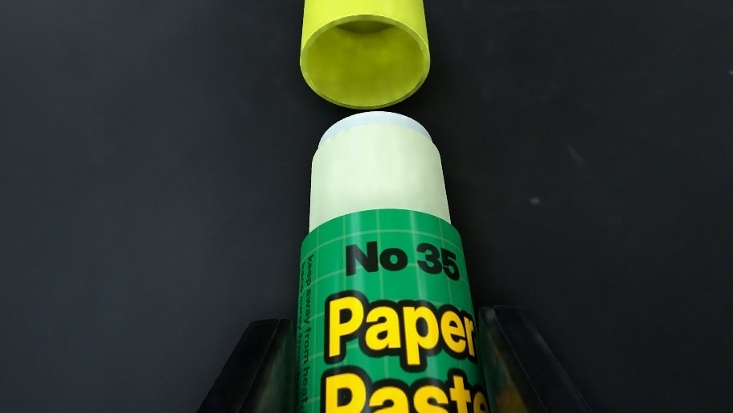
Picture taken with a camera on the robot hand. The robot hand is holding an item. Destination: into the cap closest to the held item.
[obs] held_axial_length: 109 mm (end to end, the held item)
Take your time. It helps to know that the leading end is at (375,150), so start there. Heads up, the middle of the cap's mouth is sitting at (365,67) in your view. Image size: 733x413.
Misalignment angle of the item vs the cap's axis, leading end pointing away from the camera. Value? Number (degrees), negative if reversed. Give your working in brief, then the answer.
If it were straight, the item would be seen about 55° from end-on
It's seen about 50° from end-on
Its back end leans 55 - 50 = 5° closer to the camera, so its leading end points farther from the camera
So: 5
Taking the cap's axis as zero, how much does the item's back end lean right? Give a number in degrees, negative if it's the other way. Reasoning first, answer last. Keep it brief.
Leading end at (375,150)
30 mm back along its center line: (383,278)
If it were straight, that would be at (380,284)
The difference has a component of 3.2 px right
At about 5.48 px/mm, that's 3.2 / 5.48 = 0.6 mm
Its back end leans asin(0.6 / 30) = 1° that way, so its leading end points left
So: 1
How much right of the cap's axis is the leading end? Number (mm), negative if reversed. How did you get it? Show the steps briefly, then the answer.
Leading end at (375,150), cap at (365,67)
Gap along the axis ≈ 21.6 mm
Pushed straight in, it lands at (373,75)
Its miss has a component of 7.2 px right
Scale that way ≈ 4.21 px/mm
Offset = 7.2 / 4.21 = 1.7 mm
So: 1.7
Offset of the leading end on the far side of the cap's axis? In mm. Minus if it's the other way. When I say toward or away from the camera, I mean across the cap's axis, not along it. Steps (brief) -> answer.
Leading end at (375,150), cap at (365,67)
Gap along the axis ≈ 21.6 mm
Pushed straight in, it lands at (373,75)
Its miss has a component of 7.7 px farther from the camera
Scale that way ≈ 3.03 px/mm
Offset = 7.7 / 3.03 = 2.5 mm
So: 2.5
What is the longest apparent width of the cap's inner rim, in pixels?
118
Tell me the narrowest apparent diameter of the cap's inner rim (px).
85
